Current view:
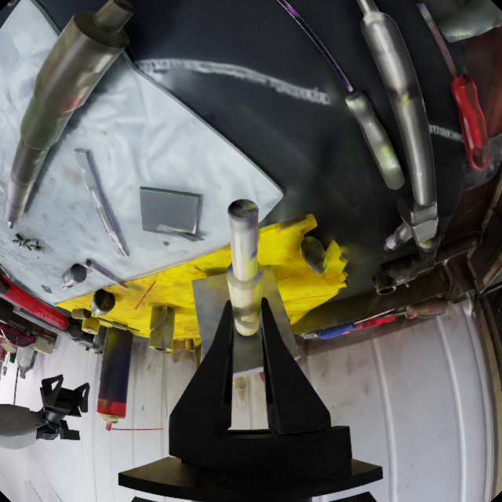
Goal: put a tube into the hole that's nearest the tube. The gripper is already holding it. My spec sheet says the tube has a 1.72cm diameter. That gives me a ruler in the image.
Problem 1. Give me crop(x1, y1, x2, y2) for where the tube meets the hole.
crop(190, 260, 290, 360)
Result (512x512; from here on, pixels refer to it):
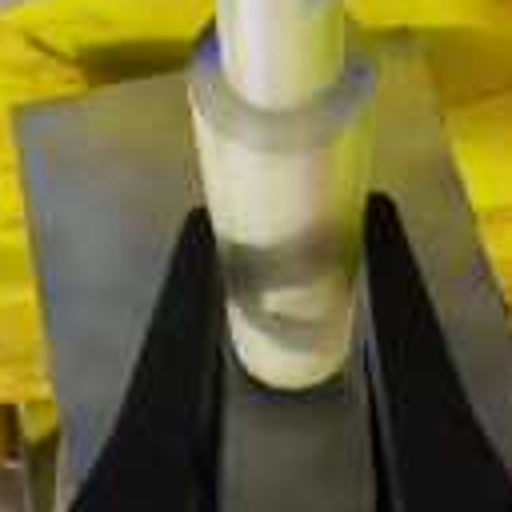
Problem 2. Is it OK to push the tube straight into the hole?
Yes. It's lined up and straight, so slide it straight in.
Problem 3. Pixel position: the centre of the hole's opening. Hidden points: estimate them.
(294, 343)
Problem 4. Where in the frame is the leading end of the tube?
(292, 333)
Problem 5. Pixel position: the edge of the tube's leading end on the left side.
(232, 332)
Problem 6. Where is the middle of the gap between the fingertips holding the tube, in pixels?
(288, 222)
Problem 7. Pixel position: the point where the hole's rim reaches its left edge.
(229, 342)
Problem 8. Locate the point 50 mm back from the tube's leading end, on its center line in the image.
(287, 192)
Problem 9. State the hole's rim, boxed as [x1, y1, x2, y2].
[230, 284, 357, 404]
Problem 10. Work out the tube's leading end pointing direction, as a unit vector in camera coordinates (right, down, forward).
[0.00, 0.58, 0.81]
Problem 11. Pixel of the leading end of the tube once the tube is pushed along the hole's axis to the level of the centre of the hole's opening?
(292, 345)
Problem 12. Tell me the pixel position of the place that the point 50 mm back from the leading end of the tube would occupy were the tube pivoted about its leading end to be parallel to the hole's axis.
(293, 197)
